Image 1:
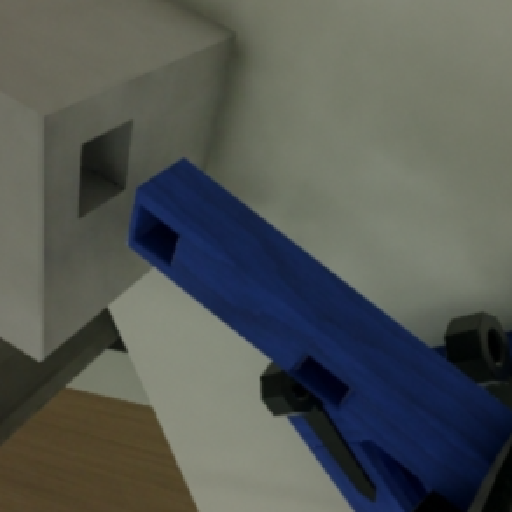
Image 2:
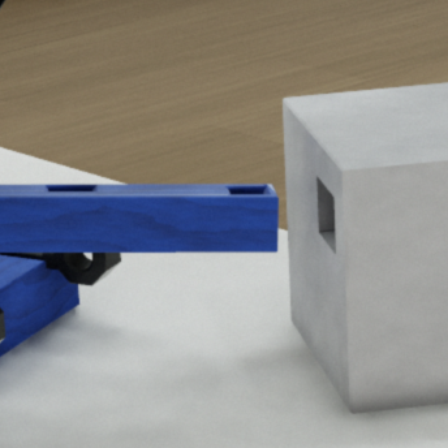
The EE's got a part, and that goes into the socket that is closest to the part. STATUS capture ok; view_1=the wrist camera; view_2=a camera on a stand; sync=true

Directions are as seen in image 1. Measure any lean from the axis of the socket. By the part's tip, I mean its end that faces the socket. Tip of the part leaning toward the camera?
Yes
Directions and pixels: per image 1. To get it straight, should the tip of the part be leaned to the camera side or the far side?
Lean it 2° to the far side.
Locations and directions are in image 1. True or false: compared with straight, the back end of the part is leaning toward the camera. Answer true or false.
false
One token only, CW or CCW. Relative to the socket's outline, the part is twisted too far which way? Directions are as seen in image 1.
CCW
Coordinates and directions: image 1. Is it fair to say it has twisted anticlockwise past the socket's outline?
Yes
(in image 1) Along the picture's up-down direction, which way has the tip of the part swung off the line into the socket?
Upward
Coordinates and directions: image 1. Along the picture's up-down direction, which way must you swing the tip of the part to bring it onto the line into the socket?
Downward
